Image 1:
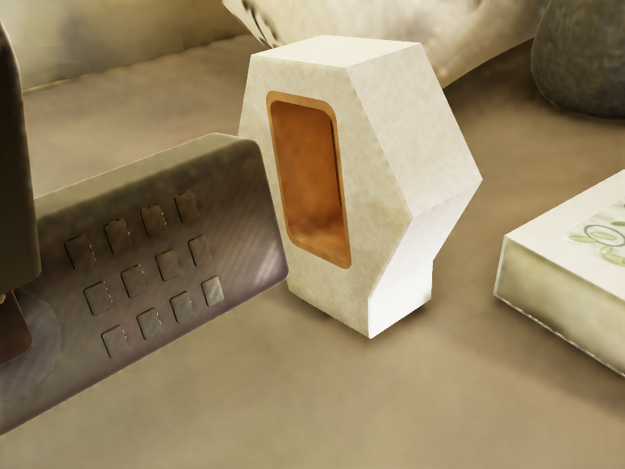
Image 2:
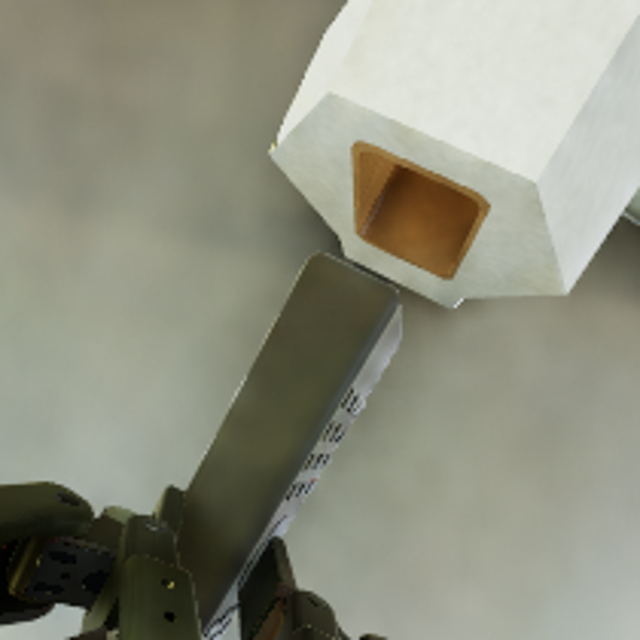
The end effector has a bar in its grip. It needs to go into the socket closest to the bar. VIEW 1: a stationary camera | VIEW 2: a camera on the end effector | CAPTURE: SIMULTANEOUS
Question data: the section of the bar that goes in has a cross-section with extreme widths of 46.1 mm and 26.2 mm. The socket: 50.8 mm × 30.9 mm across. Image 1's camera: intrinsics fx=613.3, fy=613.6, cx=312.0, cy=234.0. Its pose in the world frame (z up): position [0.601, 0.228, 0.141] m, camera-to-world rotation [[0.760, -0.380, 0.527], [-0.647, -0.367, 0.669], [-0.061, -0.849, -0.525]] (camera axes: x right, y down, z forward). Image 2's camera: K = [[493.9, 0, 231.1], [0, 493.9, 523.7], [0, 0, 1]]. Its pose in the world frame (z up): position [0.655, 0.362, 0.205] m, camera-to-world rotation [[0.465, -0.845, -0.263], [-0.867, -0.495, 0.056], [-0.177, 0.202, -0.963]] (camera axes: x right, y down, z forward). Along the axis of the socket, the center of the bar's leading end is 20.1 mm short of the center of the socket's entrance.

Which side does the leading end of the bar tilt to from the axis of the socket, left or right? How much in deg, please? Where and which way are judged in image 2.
1° right
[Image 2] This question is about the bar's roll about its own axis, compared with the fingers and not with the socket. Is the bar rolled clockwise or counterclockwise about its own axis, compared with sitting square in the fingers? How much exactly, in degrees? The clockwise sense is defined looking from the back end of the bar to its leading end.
25° counterclockwise
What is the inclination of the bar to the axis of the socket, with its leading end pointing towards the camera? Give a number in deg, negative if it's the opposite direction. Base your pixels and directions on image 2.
2
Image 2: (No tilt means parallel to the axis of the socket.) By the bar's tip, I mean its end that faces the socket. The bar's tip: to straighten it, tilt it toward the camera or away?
Away, by 2°.
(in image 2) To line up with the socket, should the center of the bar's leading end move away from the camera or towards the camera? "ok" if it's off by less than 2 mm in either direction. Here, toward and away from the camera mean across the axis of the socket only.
ok
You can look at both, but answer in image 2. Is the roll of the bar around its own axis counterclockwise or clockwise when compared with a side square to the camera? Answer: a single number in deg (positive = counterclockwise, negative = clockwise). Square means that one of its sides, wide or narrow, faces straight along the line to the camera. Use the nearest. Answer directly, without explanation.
13
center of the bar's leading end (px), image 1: (256, 203)
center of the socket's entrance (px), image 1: (308, 181)
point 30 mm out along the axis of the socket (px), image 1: (231, 215)
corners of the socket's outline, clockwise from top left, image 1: (268, 98), (331, 112), (348, 263), (290, 236)
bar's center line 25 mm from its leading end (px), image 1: (185, 235)
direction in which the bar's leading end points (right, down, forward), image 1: [0.77, -0.40, 0.50]
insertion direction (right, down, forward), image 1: [0.76, -0.38, 0.53]
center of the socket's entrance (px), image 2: (409, 222)
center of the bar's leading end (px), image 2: (366, 293)
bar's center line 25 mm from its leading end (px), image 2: (319, 374)
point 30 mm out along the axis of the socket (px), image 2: (351, 328)
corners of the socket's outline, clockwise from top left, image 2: (357, 145), (484, 202), (447, 277), (359, 235)
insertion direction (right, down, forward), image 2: [0.47, -0.85, -0.26]
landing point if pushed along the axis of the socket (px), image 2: (405, 221)
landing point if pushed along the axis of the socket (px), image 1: (306, 181)
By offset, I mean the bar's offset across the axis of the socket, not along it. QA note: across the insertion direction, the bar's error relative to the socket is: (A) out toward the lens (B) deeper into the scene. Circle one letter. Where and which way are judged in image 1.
B
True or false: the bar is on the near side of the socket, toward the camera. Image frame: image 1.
False
